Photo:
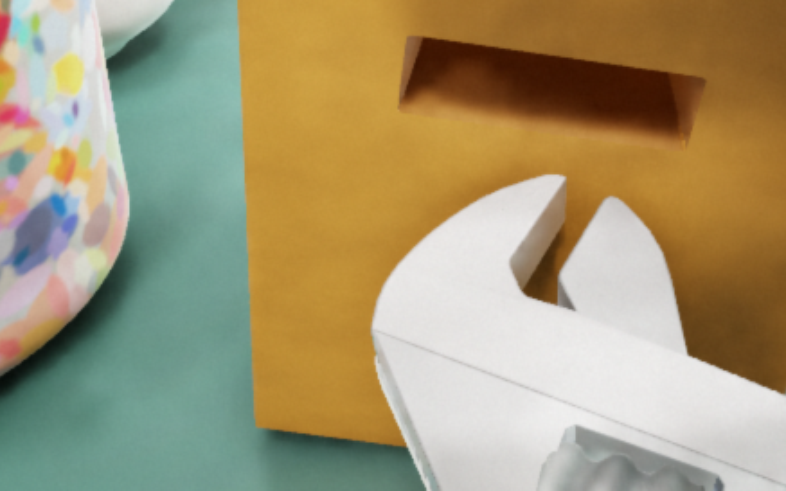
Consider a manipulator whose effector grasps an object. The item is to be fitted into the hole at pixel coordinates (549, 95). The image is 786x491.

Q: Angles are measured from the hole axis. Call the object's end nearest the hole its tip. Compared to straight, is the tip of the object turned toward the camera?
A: Yes
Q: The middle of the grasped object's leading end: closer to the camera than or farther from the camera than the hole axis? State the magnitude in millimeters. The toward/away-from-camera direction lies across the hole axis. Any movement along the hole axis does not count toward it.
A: 15.3 mm farther
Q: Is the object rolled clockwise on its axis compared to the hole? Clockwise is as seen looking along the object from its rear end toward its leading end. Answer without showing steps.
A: No
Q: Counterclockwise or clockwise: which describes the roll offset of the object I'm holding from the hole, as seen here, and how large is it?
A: Counterclockwise, 8°.
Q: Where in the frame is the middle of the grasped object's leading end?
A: (545, 195)
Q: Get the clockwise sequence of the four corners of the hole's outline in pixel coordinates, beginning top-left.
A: (403, 33), (707, 77), (686, 152), (397, 112)
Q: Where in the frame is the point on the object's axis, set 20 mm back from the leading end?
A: (541, 311)
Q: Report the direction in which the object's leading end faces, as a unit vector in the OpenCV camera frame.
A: [0.05, -0.69, 0.72]
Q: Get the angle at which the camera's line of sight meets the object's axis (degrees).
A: 48
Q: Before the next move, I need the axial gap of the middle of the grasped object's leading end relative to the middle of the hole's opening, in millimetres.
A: 2.4
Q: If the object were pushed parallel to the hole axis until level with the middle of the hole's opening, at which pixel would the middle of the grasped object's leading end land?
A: (545, 186)
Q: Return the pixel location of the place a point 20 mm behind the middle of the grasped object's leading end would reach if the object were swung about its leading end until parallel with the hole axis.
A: (541, 288)
